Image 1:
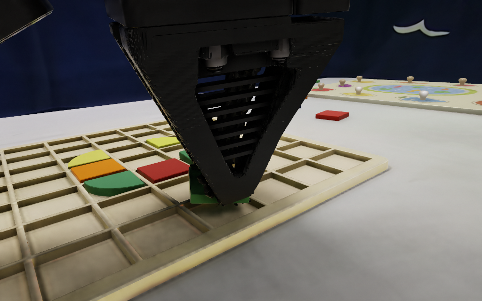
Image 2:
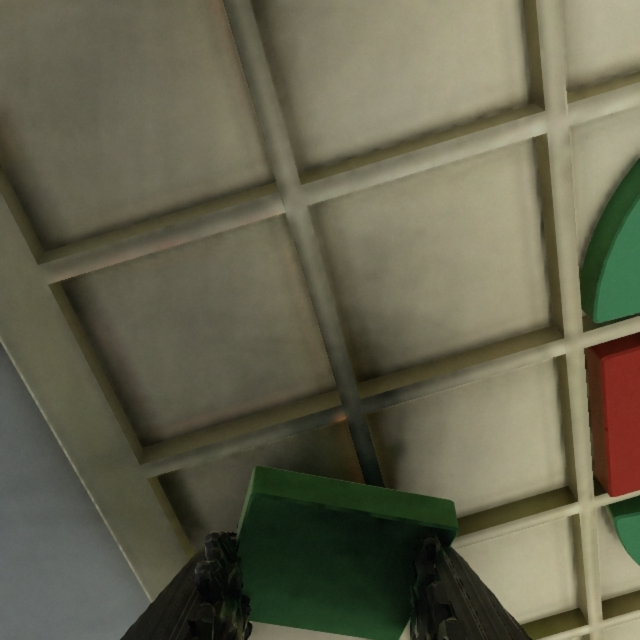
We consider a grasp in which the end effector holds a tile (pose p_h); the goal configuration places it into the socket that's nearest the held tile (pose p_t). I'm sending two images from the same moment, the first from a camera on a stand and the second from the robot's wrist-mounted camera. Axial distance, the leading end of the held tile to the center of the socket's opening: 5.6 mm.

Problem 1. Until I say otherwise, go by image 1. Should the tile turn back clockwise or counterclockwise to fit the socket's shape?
counterclockwise
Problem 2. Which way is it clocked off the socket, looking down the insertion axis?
Clockwise
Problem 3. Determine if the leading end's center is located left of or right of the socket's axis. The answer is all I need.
Left
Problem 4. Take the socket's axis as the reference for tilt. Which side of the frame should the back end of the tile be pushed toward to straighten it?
Left
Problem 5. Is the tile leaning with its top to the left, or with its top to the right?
Top to the right
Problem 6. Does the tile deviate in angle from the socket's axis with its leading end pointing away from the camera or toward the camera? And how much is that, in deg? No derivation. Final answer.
6 deg away
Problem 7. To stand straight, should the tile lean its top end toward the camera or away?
away
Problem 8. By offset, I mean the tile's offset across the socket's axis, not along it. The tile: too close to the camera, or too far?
Too far
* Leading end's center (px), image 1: x=216, y=188
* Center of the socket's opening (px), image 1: x=223, y=205
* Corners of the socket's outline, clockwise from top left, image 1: x=181, y=204, x=229, y=187, x=265, y=205, x=214, y=228
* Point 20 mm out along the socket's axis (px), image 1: x=220, y=164
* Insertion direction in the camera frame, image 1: [0.04, 0.95, 0.31]
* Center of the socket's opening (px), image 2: x=275, y=520
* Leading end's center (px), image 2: x=331, y=545
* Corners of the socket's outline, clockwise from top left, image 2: x=144, y=477, x=346, y=418, x=389, y=558, x=213, y=609
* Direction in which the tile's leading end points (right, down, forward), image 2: [0.02, -0.57, 0.82]
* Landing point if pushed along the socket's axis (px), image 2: x=325, y=515
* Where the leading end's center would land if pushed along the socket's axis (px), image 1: x=217, y=198
